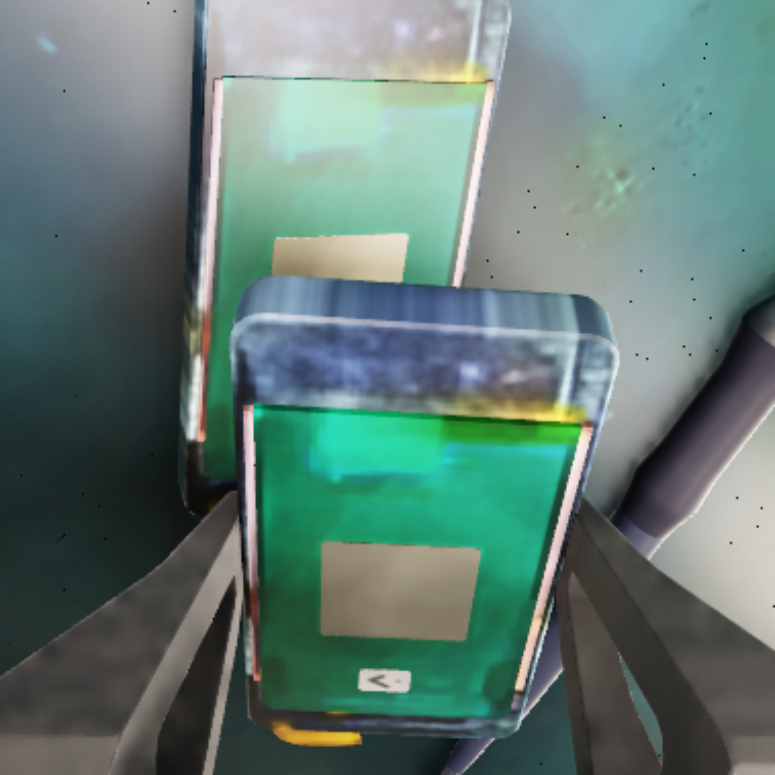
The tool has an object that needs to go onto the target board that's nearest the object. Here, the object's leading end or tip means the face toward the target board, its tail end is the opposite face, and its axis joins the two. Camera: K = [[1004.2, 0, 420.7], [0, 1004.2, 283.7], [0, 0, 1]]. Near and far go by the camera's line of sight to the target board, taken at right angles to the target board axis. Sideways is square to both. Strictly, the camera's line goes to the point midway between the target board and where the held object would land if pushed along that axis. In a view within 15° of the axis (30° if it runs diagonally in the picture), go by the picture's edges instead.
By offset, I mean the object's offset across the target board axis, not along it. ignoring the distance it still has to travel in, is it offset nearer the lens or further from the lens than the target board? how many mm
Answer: further from the lens, 28 mm

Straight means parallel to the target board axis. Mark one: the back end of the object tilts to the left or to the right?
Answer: left

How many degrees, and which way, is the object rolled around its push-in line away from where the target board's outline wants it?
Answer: 5° counterclockwise.

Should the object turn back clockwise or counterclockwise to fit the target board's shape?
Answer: clockwise
